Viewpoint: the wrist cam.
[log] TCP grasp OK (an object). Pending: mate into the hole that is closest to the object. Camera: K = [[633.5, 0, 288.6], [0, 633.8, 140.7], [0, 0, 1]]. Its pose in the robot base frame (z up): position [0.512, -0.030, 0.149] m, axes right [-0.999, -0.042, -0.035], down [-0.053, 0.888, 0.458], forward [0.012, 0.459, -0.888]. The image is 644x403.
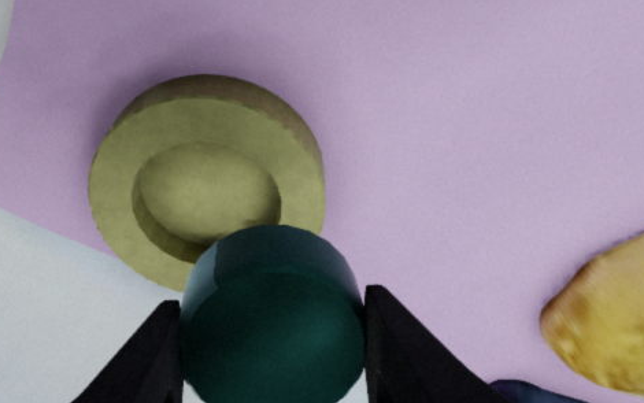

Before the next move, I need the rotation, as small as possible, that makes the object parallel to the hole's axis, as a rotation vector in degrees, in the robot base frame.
[-9, 5, 0]
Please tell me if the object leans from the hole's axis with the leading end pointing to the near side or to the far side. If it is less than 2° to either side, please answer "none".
far side
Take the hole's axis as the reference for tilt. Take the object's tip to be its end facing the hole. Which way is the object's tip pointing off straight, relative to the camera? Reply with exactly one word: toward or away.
away
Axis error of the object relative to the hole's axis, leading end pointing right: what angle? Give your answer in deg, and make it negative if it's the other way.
-3
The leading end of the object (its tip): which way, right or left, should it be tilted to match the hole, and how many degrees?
Right, 3°
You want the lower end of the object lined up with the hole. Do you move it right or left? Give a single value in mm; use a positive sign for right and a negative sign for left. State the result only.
-18
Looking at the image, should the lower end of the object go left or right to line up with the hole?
left
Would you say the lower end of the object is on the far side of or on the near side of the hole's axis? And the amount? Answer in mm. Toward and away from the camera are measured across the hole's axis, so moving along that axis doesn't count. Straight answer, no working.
6 mm to the near side
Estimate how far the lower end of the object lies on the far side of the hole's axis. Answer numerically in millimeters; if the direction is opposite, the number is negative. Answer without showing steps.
-6
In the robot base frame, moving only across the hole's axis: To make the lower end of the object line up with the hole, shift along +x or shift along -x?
+x
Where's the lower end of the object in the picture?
[271, 304]
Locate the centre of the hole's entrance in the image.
[206, 205]
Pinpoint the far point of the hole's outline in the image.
[197, 265]
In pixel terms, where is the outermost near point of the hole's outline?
[216, 139]
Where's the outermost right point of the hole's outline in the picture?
[280, 219]
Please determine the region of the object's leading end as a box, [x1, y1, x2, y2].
[183, 224, 358, 377]
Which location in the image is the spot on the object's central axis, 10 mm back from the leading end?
[272, 335]
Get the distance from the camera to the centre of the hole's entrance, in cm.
16.0 cm
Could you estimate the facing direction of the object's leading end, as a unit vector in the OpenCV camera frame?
[-0.05, -0.31, 0.95]
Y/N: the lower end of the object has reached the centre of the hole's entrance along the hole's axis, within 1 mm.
no
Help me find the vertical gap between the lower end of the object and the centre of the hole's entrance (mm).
38
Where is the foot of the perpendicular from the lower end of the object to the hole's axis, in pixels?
[177, 312]
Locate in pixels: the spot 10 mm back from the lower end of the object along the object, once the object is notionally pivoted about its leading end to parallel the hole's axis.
[268, 342]
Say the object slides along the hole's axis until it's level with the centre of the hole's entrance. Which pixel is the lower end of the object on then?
[280, 198]
